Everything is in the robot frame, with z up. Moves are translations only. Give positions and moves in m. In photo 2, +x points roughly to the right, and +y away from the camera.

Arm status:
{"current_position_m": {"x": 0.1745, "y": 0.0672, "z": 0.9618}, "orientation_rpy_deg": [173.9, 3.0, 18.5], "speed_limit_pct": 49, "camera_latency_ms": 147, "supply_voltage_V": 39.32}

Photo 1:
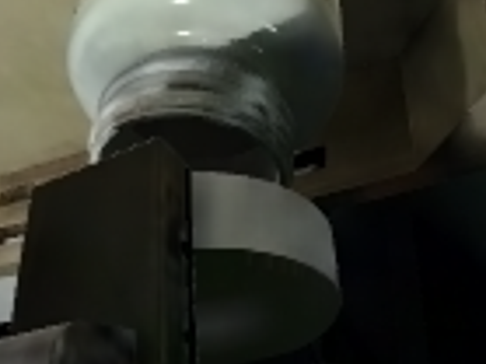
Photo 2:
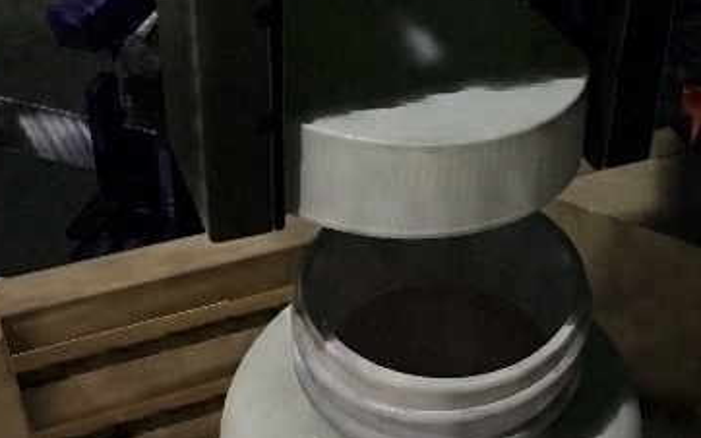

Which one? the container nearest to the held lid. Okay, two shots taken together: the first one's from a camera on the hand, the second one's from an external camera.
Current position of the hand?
{"x": 0.1745, "y": 0.0672, "z": 0.9618}
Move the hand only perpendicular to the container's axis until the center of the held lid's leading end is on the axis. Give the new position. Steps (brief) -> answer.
Now at {"x": 0.1745, "y": 0.0672, "z": 0.9618}
Move by {"x": 0.0044, "y": -0.0047, "z": 0.0000}
x: 0.1745 + 0.0044 = 0.1789
y: 0.0672 - 0.0047 = 0.0625
z: 0.9618 + 0.0000 = 0.9618
Answer: {"x": 0.1789, "y": 0.0625, "z": 0.9618}
